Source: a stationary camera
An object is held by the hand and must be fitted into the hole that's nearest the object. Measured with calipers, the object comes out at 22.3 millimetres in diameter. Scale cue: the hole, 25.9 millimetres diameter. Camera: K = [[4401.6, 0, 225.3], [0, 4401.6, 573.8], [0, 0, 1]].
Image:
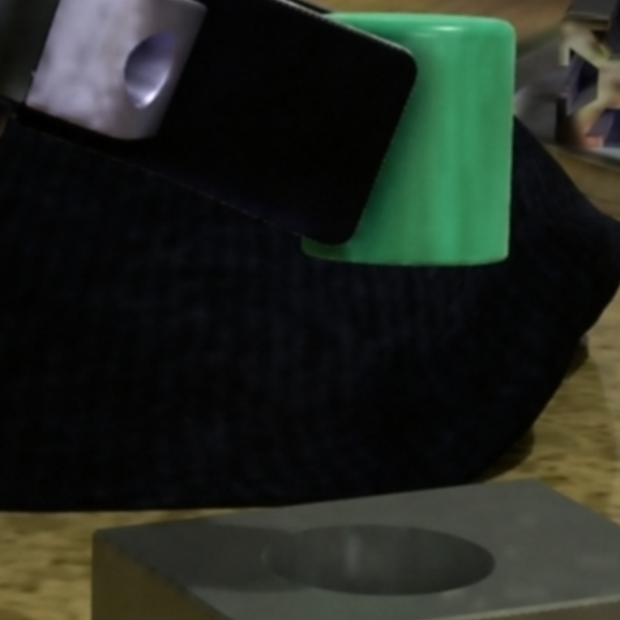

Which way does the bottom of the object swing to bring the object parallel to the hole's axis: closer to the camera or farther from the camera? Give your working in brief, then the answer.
Bottom at (404, 255)
20 mm back along its center line: (411, 69)
If it were straight, that would be at (411, 73)
The difference has a component of 5.2 px farther from the camera
At about 1.83 px/mm, that's 5.2 / 1.83 = 2.8 mm
Its rear end leans asin(2.8 / 20) = 8° that way, so its bottom points closer to the camera
Final answer: Farther
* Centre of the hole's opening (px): (378, 559)
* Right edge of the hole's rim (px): (495, 563)
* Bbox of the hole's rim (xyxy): [261, 524, 495, 595]
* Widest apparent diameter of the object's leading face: 205 px
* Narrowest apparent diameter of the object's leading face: 20 px
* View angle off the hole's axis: 72°
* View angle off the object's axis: 84°
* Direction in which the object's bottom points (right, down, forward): [-0.03, 0.99, 0.17]
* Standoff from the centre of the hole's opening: 34.6 mm
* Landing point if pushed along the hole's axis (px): (392, 559)
